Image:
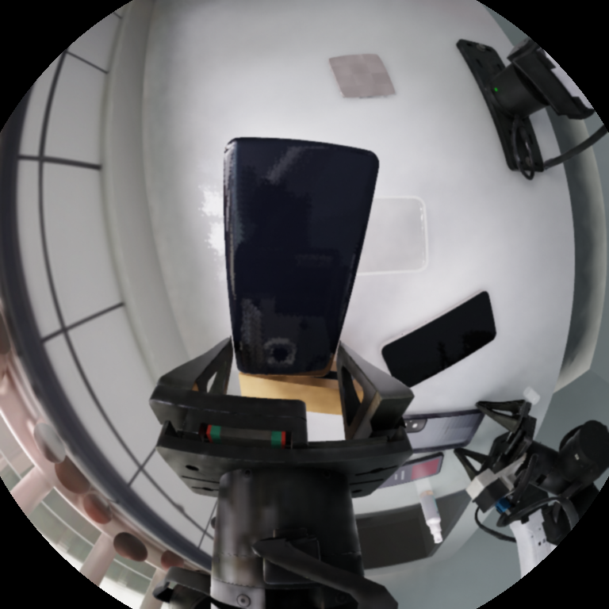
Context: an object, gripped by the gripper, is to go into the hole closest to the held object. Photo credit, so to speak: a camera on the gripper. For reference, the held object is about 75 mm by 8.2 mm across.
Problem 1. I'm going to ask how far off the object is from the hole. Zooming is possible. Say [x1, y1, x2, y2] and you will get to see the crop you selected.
[120, 100, 450, 430]
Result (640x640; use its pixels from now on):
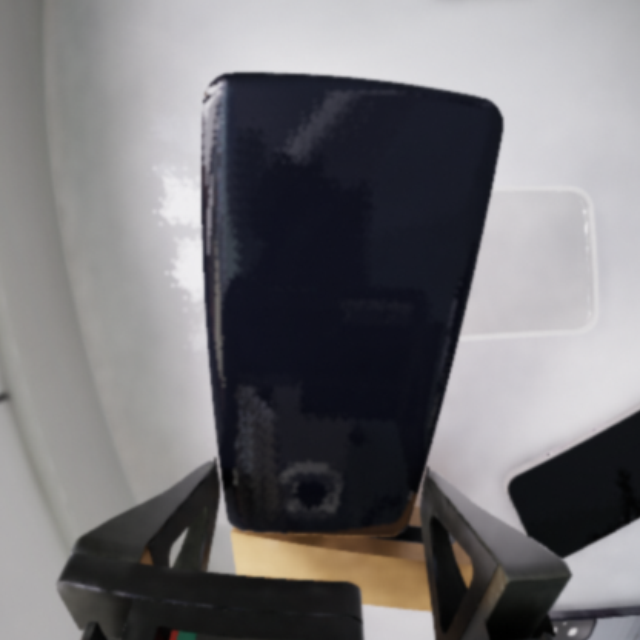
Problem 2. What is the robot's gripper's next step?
Tilt the object's tail end 6° farther from the camera, pivoting on its leading end. Turn it 10° clockwise, as seen from its tail end. Shift the object 16 mm right and 6 mm farther from the camera. Then push it straight in.
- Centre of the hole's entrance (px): (356, 527)
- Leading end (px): (317, 531)
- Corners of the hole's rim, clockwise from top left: (273, 506), (443, 529), (443, 545), (268, 521)
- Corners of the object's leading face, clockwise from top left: (238, 521), (397, 526), (398, 538), (236, 533)
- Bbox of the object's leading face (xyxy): [236, 521, 398, 538]
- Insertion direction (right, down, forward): [-0.09, 0.86, 0.50]
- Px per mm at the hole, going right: 2.3
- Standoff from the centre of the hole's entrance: 2 mm
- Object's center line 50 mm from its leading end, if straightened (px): (322, 434)
